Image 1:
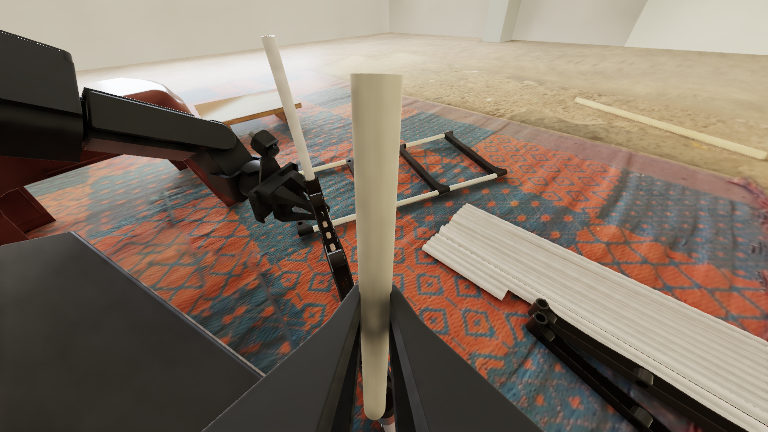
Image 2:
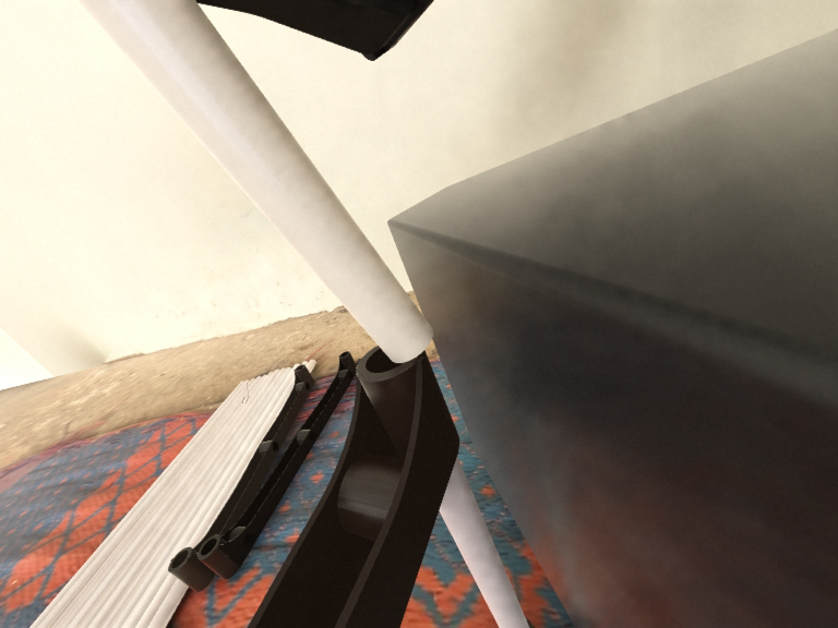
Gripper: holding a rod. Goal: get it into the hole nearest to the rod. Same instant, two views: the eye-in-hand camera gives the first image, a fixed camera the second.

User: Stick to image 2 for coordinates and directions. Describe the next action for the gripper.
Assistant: Tilt the rod's back end 13° right and 2° to the far side, pivoting on its lower end. Shift the rod 6.8 mm left and 3.3 mm to the far side. Then push it straight in.
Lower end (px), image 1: (374, 406)
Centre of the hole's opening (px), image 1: (384, 398)
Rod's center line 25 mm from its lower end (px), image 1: (374, 385)
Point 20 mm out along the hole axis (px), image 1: (383, 391)
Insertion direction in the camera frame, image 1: [0.05, 0.74, 0.67]
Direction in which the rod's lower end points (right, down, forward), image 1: [-0.02, 0.87, 0.49]
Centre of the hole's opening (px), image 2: (389, 356)
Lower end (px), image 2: (410, 342)
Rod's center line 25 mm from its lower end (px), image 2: (350, 266)
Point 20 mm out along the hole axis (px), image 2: (358, 292)
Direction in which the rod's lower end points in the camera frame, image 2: [0.52, 0.72, 0.46]
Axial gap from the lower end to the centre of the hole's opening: 2.9 mm
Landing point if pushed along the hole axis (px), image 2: (414, 351)
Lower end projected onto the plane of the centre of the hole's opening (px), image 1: (374, 407)

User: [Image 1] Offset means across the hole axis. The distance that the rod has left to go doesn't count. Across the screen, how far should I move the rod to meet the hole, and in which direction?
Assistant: 6.0 mm to the right
